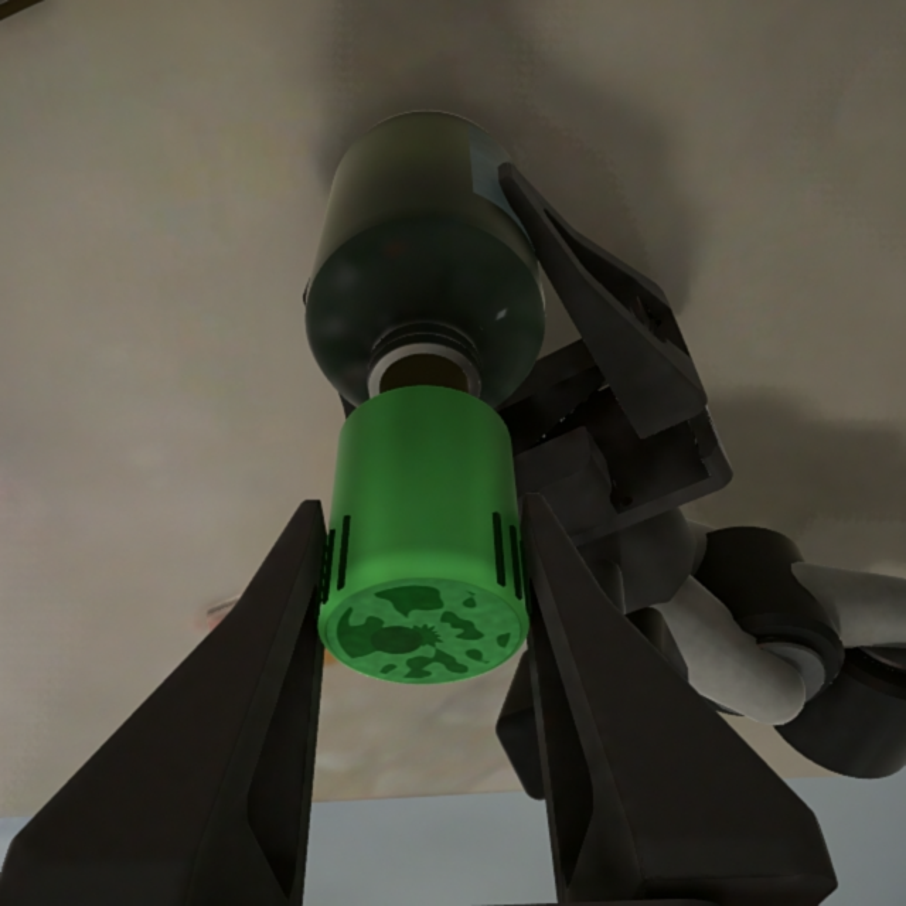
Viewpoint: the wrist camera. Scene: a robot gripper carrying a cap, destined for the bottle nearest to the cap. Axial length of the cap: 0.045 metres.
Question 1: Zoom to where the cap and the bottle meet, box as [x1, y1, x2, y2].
[180, 290, 670, 780]
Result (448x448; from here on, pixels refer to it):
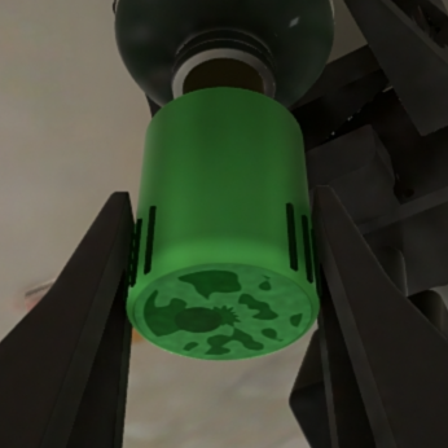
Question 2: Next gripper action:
Tilt the cap's rear end 5.1 degrees toward the camera, pivoting on its leading end. Move the cap 2.0 mm toward the camera. Then push it straight on.
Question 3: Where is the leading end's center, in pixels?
(224, 145)
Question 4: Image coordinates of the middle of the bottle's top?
(223, 93)
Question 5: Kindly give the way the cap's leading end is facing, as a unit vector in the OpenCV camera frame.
[-0.02, -0.72, 0.70]
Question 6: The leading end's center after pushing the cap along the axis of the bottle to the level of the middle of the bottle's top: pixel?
(224, 100)
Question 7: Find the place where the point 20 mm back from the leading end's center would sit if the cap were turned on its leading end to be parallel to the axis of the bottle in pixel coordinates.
(223, 207)
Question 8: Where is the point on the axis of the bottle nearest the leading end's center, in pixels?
(223, 139)
